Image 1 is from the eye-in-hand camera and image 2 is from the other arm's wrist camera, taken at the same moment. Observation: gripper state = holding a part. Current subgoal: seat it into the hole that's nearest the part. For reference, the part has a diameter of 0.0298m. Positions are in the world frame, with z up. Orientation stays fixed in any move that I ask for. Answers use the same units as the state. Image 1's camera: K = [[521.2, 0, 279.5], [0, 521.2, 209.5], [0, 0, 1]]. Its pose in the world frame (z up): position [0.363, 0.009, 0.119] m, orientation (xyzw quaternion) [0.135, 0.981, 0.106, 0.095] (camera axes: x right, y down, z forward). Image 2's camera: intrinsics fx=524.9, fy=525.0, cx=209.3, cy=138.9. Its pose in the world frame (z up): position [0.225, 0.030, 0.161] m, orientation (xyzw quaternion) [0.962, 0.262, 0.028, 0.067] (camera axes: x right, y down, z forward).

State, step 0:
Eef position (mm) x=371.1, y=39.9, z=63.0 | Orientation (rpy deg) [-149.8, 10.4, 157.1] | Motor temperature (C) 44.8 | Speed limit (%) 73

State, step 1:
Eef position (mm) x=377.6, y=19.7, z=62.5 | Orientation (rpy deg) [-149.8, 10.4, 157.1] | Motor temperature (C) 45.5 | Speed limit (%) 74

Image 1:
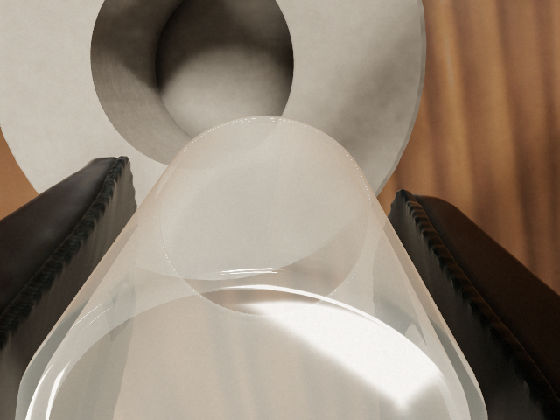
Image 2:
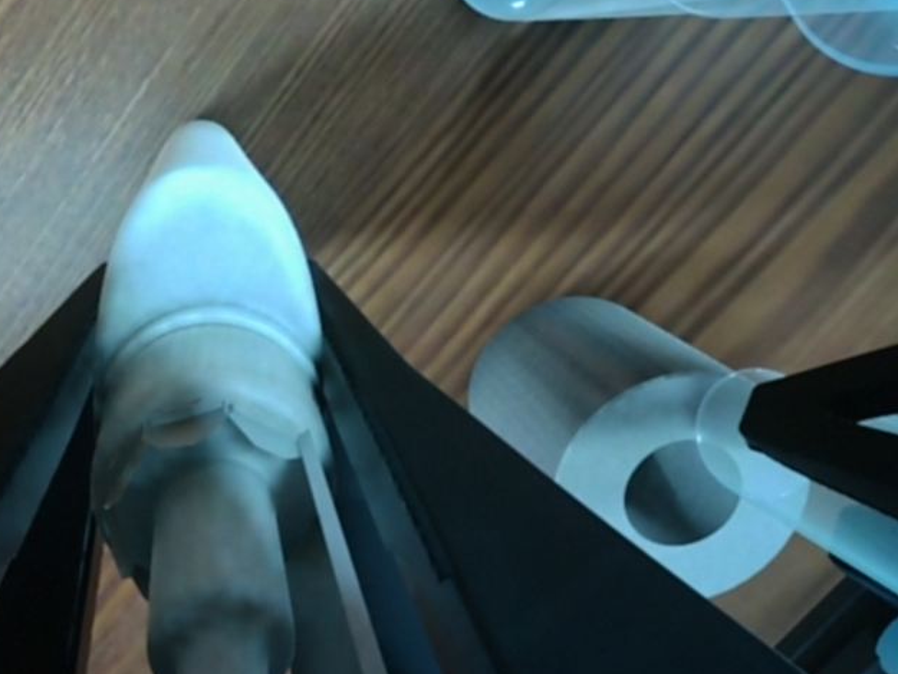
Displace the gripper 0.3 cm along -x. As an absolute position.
x=374.6, y=19.7, z=62.5

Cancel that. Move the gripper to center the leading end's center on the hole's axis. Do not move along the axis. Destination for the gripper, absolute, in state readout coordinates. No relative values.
x=383.5, y=-4.3, z=62.5
